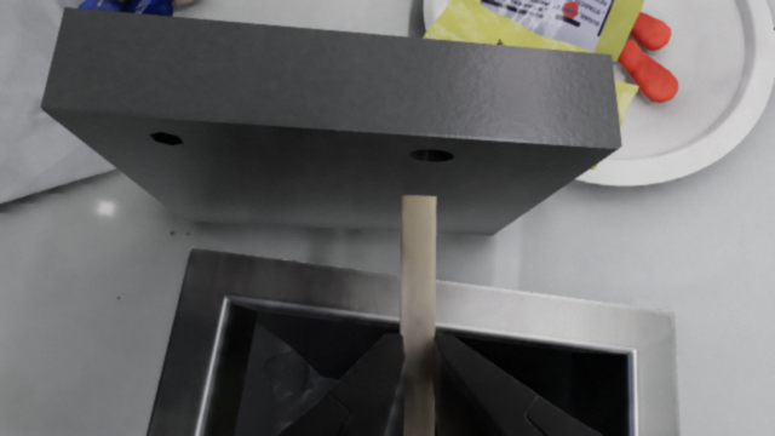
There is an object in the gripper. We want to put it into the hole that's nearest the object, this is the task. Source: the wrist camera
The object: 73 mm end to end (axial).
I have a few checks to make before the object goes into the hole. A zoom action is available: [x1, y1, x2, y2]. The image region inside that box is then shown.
[300, 110, 550, 360]
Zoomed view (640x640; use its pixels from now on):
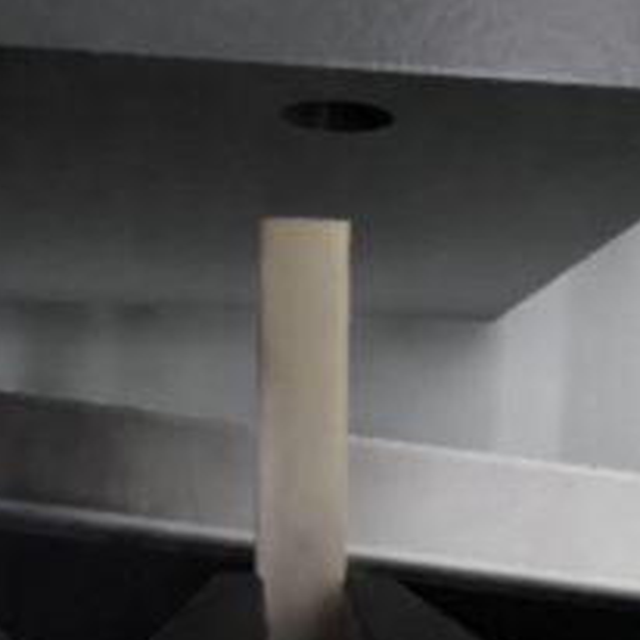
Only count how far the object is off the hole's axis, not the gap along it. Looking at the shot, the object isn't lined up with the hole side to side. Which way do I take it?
Right
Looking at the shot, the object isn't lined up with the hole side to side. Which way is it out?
Left
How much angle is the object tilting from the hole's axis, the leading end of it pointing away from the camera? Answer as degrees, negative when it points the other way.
-14
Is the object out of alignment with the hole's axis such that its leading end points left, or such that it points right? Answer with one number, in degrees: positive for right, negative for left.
0
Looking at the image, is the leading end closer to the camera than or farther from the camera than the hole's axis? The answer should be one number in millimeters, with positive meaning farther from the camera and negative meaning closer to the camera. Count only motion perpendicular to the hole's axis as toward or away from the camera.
2.7
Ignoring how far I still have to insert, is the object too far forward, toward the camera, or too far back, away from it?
It's too far back.
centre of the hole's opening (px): [337, 116]
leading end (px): [304, 220]
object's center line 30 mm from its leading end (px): [300, 552]
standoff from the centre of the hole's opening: 9.0 mm
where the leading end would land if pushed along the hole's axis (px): [304, 128]
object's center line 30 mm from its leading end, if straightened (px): [301, 559]
